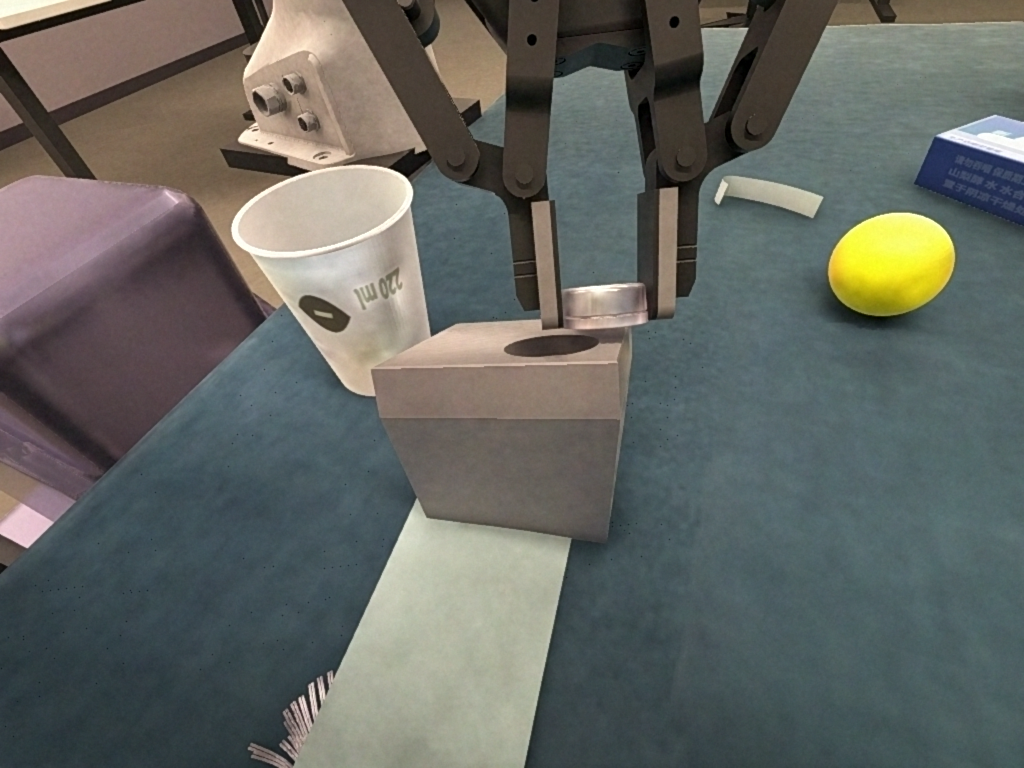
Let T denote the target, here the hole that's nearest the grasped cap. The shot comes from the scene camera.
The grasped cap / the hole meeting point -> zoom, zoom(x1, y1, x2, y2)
zoom(460, 190, 750, 480)
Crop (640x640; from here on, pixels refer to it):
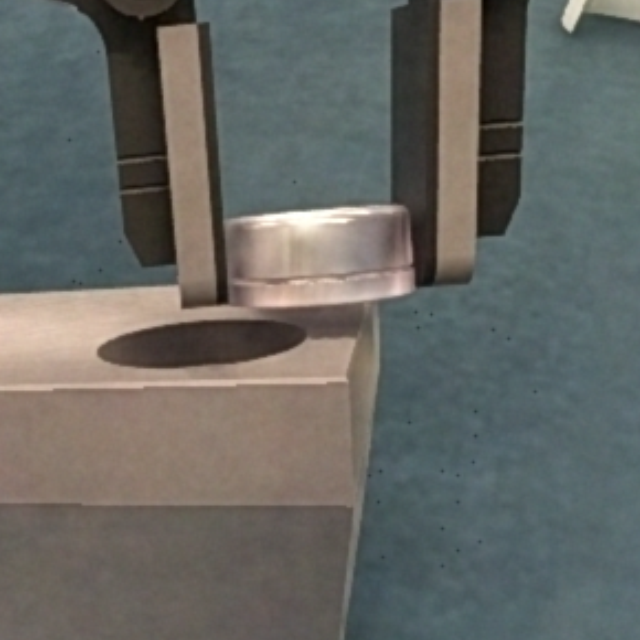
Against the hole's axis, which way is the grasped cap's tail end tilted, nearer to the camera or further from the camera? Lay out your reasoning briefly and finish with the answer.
If it were straight, the grasped cap would be seen about 79° from end-on
It's seen about 85° from end-on
Its tail end leans 85 - 79 = 6° further from the camera, so its leading end points nearer to the camera
Answer: Further
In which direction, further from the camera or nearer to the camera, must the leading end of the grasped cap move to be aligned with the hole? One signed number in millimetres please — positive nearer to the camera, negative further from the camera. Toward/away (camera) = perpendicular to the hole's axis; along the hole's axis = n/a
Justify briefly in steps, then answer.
Leading end at (316, 296), hole at (200, 341)
Gap along the axis ≈ 4.2 mm
Pushed straight in, it lands at (317, 324)
Its miss has a component of 8.4 px further from the camera
Scale that way ≈ 1.49 px/mm
Offset = 8.4 / 1.49 = 5.6 mm
Answer: 5.6
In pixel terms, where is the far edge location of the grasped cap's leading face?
(310, 289)
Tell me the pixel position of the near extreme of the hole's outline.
(196, 367)
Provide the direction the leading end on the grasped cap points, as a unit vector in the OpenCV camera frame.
[0.09, 0.98, 0.19]
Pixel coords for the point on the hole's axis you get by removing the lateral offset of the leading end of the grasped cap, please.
(198, 313)
